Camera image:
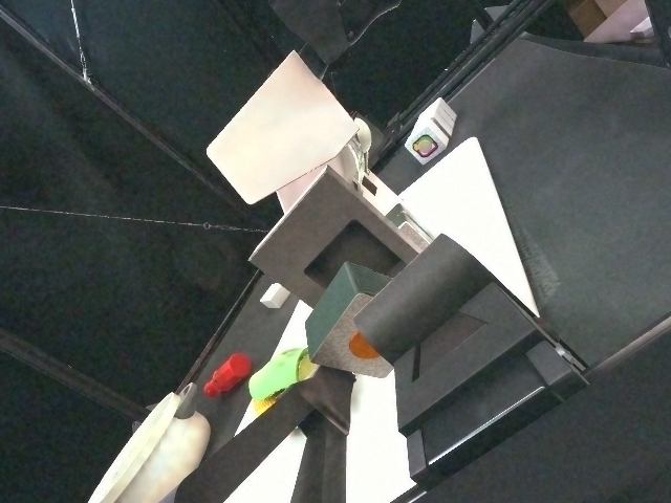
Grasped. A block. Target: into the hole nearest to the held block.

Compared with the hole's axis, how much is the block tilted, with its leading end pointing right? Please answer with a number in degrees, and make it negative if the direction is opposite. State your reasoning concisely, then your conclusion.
Leading end at [358, 304]
10 mm back along its center line: [365, 320]
If it were straight, that would be at [360, 317]
The difference has a component of 4.6 px right
At about 2.46 px/mm, that's 4.6 / 2.46 = 1.9 mm
Its back end leans asin(1.9 / 10) = 11° that way, so its leading end points left
Final answer: -11
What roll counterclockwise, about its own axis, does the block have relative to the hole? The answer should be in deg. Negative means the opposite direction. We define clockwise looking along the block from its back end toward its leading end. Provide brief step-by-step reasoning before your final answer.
Across its leading end, its midline runs from [338, 332] to [382, 272]
Matched to the hole, that would run from [331, 330] to [388, 275]
So it's rolled about 12° counterclockwise
Final answer: 12
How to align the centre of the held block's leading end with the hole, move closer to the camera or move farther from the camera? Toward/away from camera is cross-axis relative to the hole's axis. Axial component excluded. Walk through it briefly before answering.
Leading end at [358, 304], hole at [355, 269]
Gap along the axis ≈ 24.5 mm
Pushed straight in, it lands at [356, 278]
Its miss has a component of 8.7 px farther from the camera
Scale that way ≈ 1.77 px/mm
Offset = 8.7 / 1.77 = 4.9 mm
Final answer: closer
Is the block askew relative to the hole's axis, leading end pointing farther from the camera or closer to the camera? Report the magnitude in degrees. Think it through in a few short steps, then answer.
Leading end at [358, 304]
10 mm back along its center line: [365, 320]
If it were straight, that would be at [360, 317]
The difference has a component of 3.8 px farther from the camera
At about 2.06 px/mm, that's 3.8 / 2.06 = 1.8 mm
Its back end leans asin(1.8 / 10) = 10° that way, so its leading end points closer to the camera
Final answer: 10 deg closer
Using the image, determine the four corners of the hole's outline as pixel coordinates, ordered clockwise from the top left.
[353, 217], [410, 266], [357, 314], [302, 271]
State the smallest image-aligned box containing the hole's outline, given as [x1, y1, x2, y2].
[302, 217, 410, 314]
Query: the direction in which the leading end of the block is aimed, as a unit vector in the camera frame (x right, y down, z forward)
[-0.19, -0.52, 0.83]
